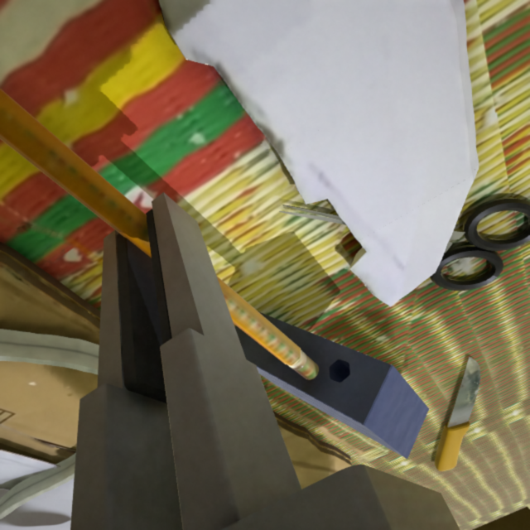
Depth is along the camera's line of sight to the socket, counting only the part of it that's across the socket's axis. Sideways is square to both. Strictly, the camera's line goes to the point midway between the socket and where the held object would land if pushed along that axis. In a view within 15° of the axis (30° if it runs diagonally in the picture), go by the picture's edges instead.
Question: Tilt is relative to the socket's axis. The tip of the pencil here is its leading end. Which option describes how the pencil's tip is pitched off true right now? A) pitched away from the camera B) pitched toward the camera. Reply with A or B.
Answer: B
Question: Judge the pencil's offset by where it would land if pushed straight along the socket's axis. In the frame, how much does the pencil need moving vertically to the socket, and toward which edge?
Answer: 7.1 mm, toward the top edge
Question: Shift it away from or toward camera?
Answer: Toward
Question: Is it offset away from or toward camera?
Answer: Away
